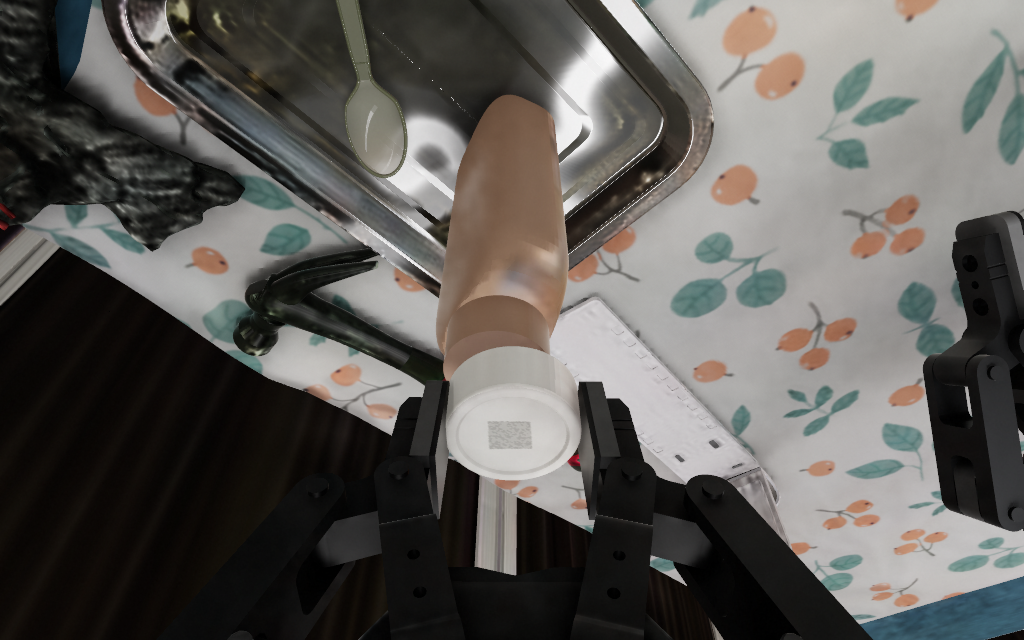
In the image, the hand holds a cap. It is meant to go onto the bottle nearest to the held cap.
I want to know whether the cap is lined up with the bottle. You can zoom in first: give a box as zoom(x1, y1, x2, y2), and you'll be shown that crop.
zoom(410, 270, 690, 550)
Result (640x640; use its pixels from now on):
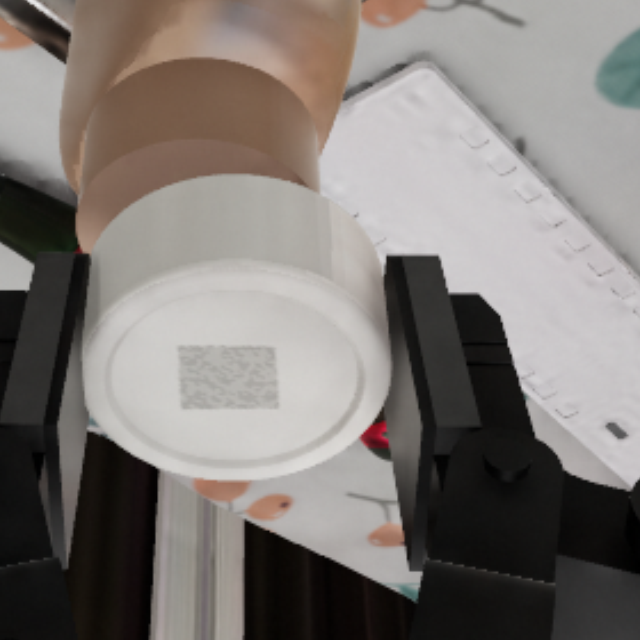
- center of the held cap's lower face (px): (234, 287)
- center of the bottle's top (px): (199, 231)
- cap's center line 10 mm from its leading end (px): (234, 339)
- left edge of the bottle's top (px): (74, 228)
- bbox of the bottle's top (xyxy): [76, 140, 322, 312]
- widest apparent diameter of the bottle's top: 247 px
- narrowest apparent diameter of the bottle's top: 172 px
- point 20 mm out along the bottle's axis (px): (196, 335)
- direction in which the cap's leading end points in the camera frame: [0.00, -0.60, 0.80]
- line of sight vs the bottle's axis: 46°
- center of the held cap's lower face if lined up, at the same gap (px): (197, 304)
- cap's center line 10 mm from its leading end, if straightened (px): (233, 343)
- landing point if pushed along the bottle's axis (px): (234, 213)
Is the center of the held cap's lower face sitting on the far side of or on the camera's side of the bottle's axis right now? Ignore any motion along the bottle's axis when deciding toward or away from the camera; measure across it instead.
camera's side
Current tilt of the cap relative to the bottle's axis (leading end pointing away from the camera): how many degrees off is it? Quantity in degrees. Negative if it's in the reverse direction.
5
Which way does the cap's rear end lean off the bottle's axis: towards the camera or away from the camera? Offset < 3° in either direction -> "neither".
towards
